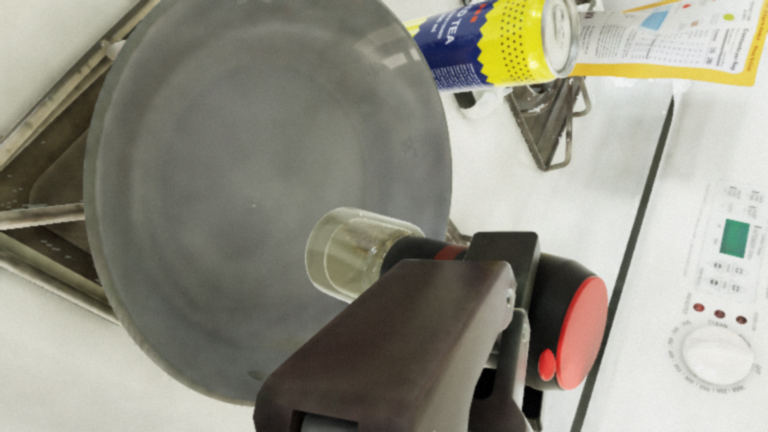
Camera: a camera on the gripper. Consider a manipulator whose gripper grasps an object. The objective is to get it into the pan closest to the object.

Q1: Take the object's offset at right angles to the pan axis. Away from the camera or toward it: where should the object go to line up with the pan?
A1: Toward it
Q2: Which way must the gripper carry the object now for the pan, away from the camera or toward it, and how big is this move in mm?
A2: Toward the camera, 6.7 mm.
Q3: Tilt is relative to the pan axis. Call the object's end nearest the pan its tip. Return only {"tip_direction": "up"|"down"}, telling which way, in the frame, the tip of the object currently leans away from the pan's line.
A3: {"tip_direction": "up"}
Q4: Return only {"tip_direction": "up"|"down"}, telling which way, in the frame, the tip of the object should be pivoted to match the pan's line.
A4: {"tip_direction": "down"}
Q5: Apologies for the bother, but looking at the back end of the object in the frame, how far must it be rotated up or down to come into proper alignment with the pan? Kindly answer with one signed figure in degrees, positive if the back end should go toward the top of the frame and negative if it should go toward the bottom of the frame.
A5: +5°
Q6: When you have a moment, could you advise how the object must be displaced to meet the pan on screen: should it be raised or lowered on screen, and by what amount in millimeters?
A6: Raised, 27.0 mm
